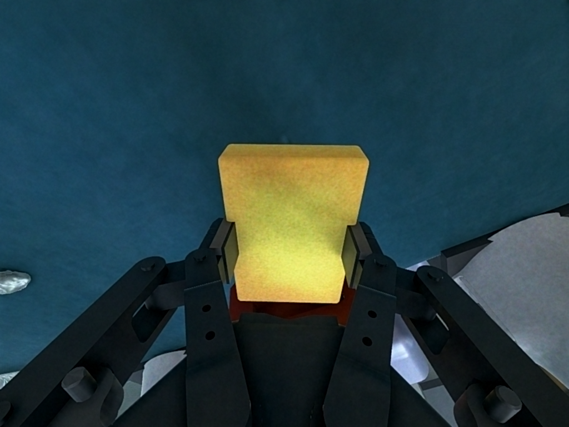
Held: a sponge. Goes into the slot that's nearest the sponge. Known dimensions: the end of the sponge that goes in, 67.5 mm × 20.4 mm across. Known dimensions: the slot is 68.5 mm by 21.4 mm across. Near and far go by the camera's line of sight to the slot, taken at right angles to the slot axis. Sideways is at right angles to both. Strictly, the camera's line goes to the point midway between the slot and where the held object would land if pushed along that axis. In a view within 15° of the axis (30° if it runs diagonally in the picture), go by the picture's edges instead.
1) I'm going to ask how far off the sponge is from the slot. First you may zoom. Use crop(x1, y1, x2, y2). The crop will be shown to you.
crop(90, 97, 420, 427)
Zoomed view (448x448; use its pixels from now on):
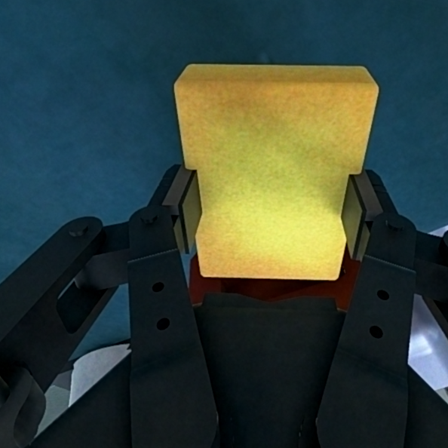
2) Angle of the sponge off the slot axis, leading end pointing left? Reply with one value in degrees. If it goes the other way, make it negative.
19
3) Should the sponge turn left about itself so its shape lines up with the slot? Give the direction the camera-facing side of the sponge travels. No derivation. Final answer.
No
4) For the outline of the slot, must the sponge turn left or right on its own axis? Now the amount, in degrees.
Right, 10°
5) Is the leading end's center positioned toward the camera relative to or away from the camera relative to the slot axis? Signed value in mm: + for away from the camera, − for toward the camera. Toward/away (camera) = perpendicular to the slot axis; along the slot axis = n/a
-1
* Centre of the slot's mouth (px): (279, 276)
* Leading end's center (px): (269, 262)
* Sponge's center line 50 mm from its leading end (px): (269, 186)
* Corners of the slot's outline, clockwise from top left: (220, 278), (333, 241), (346, 274), (221, 314)
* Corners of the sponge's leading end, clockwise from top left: (208, 246), (332, 248), (338, 281), (200, 278)
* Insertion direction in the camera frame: [0.31, 0.73, 0.60]
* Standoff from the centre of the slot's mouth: 16 mm
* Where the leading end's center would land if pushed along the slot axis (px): (278, 278)
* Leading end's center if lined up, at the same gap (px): (270, 260)
